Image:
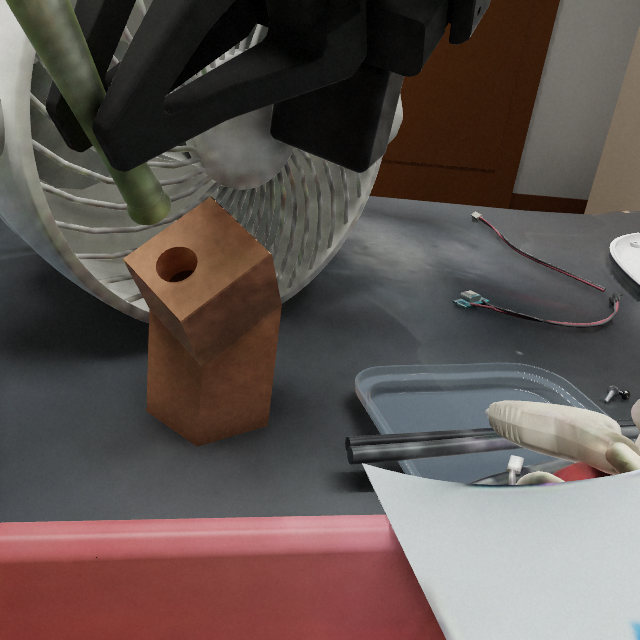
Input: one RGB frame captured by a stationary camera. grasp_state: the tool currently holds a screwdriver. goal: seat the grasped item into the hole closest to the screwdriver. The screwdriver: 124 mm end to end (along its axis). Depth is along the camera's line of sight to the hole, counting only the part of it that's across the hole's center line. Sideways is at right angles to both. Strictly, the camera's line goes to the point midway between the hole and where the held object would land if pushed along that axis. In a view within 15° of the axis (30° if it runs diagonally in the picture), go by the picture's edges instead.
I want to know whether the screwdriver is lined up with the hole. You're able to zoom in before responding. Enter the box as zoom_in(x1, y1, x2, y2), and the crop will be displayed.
zoom_in(70, 140, 260, 330)
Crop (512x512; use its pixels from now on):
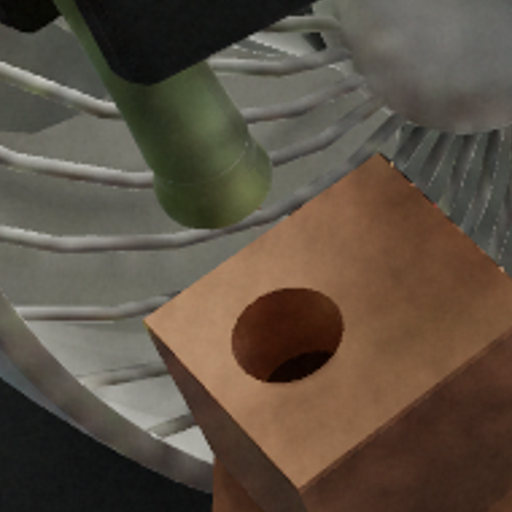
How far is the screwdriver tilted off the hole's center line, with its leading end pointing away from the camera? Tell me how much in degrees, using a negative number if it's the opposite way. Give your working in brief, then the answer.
If it were straight, the screwdriver would be seen about 39° from end-on
It's seen about 36° from end-on
Its back end leans 39 - 36 = 3° towards the camera, so its leading end points away from the camera
Final answer: 3
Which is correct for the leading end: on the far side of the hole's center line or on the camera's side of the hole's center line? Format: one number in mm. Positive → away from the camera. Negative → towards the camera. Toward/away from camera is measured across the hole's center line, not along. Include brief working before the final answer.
Leading end at (221, 189), hole at (287, 335)
Gap along the axis ≈ 21.7 mm
Pushed straight in, it lands at (274, 312)
Its miss has a component of 25.7 px away from the camera
Scale that way ≈ 7.93 px/mm
Offset = 25.7 / 7.93 = 3.2 mm
Final answer: 3.2
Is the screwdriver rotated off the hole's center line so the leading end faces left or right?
Right
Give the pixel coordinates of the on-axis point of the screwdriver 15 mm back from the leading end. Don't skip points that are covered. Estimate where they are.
(173, 97)
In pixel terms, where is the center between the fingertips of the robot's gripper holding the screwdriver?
(36, 8)
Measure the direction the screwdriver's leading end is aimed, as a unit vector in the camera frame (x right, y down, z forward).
[0.07, 0.40, 0.91]
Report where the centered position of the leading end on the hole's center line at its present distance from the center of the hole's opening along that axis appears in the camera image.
(236, 213)
